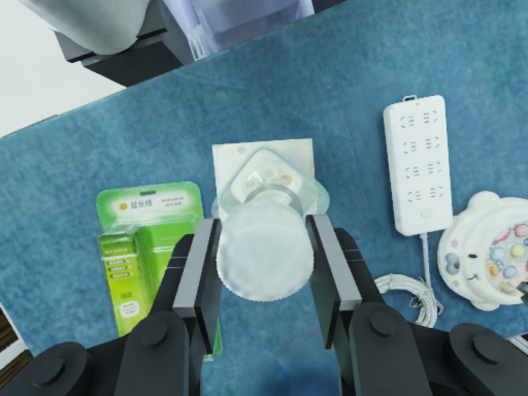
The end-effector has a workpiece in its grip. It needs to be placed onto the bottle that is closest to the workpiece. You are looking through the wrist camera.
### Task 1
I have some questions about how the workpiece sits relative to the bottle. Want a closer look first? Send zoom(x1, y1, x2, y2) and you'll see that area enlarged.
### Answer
zoom(210, 150, 350, 290)
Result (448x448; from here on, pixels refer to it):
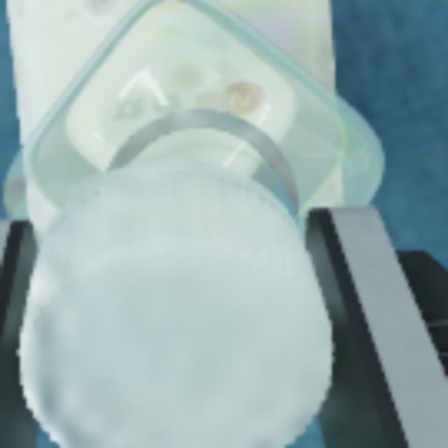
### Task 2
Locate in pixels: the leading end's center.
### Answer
[172, 277]
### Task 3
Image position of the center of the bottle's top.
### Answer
[199, 208]
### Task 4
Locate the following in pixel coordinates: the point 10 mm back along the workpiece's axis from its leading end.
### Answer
[175, 330]
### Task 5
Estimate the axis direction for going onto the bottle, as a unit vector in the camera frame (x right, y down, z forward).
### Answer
[-0.01, -0.17, 0.98]
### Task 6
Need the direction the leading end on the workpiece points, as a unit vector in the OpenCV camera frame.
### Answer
[-0.03, -0.43, 0.90]
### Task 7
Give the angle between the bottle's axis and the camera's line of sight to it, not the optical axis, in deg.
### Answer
13.9
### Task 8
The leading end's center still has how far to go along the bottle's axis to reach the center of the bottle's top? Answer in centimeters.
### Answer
Unclear when looking along the axis: probably 2.50 to 4.00 cm. A side view would settle it.
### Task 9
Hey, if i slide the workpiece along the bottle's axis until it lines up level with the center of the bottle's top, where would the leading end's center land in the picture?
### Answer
[169, 208]
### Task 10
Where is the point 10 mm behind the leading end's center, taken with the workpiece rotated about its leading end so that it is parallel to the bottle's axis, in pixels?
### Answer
[173, 307]
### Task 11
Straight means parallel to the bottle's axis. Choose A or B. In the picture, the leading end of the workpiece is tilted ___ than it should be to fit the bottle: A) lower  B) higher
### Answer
B
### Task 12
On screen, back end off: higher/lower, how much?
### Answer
Lower, 15.6°
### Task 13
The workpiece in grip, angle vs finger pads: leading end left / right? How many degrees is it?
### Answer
0.3° left
